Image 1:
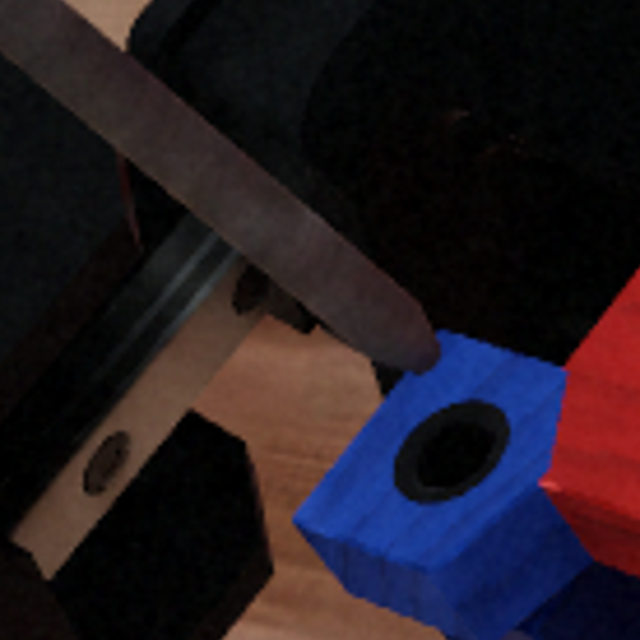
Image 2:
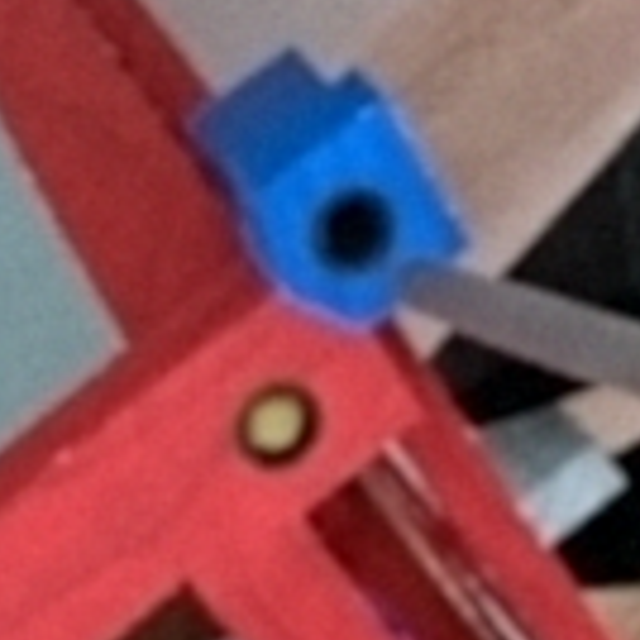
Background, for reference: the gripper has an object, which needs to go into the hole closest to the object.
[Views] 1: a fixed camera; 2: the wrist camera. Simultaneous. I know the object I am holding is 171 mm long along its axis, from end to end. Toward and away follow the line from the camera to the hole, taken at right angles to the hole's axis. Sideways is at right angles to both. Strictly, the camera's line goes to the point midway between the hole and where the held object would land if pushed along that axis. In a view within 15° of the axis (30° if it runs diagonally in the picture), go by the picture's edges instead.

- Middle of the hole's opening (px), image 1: (450, 451)
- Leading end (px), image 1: (430, 362)
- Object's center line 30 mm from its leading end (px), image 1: (79, 65)
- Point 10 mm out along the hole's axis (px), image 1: (374, 347)
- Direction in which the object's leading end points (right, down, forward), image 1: [0.66, 0.55, 0.51]
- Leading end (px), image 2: (401, 275)
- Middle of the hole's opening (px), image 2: (353, 232)
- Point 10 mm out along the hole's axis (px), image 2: (397, 282)
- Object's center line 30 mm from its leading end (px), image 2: (592, 346)
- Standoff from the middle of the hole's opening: 4.8 mm
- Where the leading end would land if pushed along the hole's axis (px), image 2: (380, 251)
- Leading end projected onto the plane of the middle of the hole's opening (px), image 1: (466, 411)
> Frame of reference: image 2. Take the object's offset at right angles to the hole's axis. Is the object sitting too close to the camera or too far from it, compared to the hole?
Too far
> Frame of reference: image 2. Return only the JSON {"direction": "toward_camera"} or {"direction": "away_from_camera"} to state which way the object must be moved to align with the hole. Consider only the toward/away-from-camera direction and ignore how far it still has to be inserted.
{"direction": "toward_camera"}
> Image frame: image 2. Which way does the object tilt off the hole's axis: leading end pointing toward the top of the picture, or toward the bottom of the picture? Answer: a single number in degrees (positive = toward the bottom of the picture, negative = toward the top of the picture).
13
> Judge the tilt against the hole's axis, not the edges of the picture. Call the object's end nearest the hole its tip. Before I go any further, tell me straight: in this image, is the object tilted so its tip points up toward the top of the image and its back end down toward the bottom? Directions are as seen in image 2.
No
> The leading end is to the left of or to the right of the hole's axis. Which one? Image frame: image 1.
Right
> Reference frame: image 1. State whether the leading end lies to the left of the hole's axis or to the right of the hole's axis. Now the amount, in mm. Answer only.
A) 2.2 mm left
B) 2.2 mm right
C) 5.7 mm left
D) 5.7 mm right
B
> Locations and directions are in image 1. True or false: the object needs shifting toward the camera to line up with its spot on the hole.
True
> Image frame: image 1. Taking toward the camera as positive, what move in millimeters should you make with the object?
2.2 mm
